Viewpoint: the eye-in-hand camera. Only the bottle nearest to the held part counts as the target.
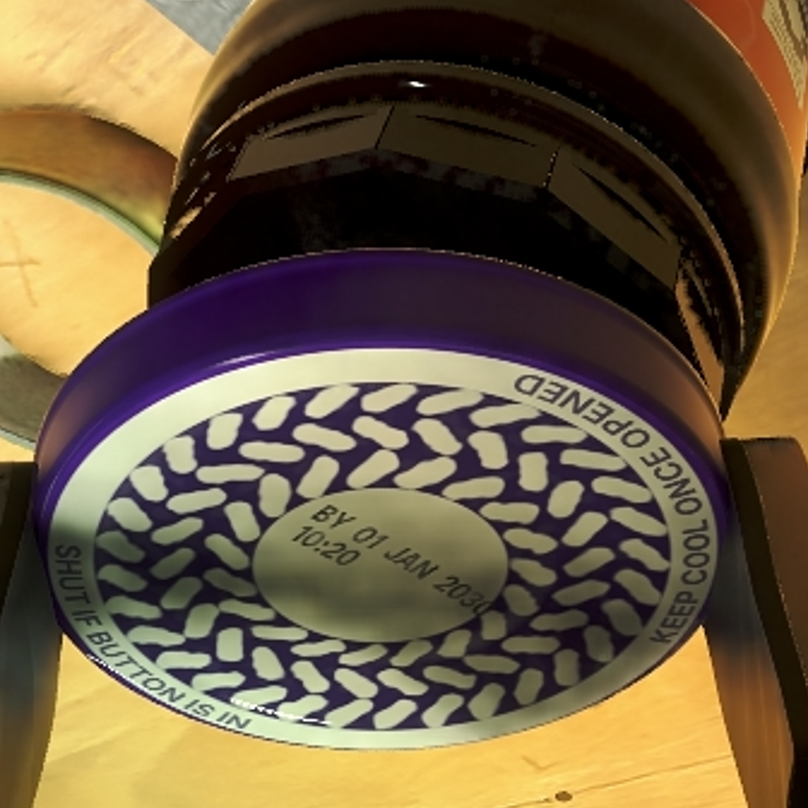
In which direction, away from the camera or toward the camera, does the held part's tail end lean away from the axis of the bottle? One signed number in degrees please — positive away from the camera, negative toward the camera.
1

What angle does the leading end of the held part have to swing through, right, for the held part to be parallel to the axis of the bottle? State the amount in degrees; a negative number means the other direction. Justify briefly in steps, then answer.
Leading end at (378, 499)
10 mm back along its center line: (380, 583)
If it were straight, that would be at (351, 575)
The difference has a component of 29.2 px right
At about 10.72 px/mm, that's 29.2 / 10.72 = 2.7 mm
Its tail end leans asin(2.7 / 10) = 16° that way, so its leading end points left
=> 16

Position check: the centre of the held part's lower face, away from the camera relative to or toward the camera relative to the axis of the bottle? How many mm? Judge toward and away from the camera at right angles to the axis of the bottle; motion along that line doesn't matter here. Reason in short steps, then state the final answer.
Leading end at (378, 499), bottle at (415, 396)
Gap along the axis ≈ 13.3 mm
Pushed straight on, it lands at (409, 407)
Its miss has a component of 12.3 px away from the camera
Scale that way ≈ 6.82 px/mm
Offset = 12.3 / 6.82 = 1.8 mm
=> 1.8 mm away

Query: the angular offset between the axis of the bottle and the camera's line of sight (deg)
45

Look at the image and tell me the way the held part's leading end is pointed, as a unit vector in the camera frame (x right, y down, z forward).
[0.01, -0.74, 0.67]

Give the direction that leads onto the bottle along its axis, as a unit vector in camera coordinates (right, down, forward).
[0.28, -0.67, 0.69]

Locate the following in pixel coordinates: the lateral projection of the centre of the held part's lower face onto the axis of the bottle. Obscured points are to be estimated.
(383, 488)
